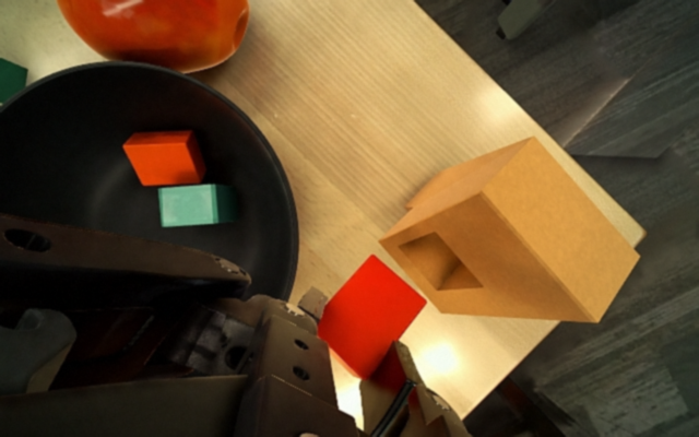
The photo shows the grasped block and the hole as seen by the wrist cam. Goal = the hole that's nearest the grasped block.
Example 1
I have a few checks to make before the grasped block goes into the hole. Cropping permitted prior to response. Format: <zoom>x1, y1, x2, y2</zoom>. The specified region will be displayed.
<zoom>240, 130, 520, 410</zoom>
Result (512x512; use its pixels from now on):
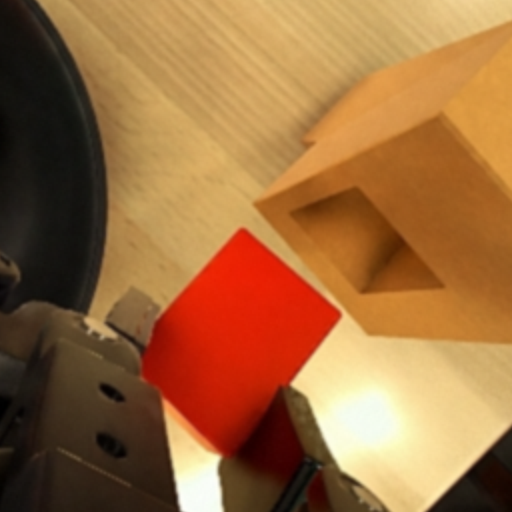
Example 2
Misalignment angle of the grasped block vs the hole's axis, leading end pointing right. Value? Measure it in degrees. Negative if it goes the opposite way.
-4
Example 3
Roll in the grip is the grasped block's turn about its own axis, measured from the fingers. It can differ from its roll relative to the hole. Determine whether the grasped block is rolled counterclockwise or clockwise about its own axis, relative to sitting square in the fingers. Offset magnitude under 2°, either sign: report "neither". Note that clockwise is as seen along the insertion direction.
counterclockwise
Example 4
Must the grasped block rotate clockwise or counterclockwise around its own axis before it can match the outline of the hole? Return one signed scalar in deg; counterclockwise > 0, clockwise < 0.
-13
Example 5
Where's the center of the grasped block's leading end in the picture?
(274, 285)
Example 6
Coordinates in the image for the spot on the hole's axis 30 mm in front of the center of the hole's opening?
(275, 334)
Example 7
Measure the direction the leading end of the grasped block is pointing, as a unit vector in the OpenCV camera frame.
[0.66, -0.67, 0.35]
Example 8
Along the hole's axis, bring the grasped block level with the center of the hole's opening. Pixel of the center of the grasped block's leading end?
(334, 223)
